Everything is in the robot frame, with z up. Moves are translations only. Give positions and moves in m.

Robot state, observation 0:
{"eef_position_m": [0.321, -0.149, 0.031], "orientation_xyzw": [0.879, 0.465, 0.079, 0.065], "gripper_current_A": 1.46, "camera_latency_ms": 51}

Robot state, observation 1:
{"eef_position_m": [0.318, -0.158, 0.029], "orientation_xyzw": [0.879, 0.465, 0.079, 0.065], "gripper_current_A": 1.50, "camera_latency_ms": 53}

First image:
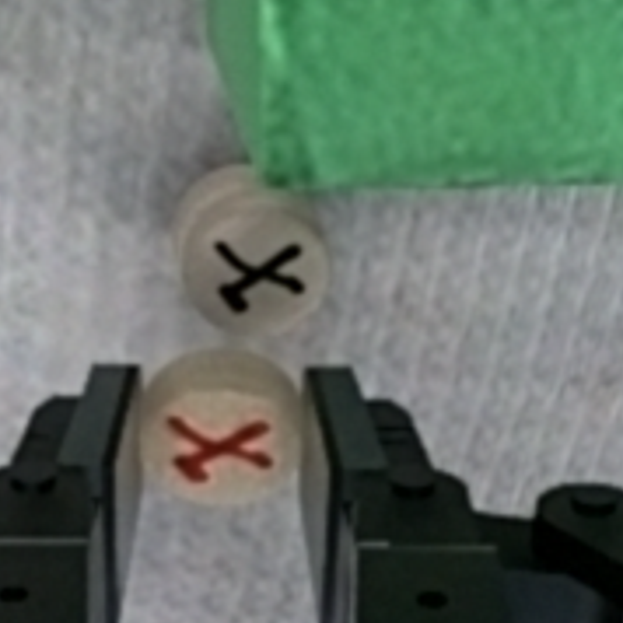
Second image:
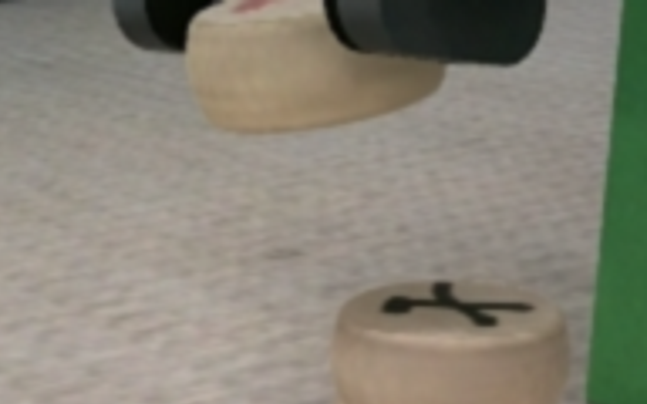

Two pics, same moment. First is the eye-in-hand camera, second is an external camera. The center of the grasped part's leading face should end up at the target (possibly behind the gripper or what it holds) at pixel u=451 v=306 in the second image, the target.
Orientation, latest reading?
[0.879, 0.465, 0.079, 0.065]
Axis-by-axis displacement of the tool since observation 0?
[-0.003, -0.009, -0.002]
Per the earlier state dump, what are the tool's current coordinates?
[0.318, -0.158, 0.029]
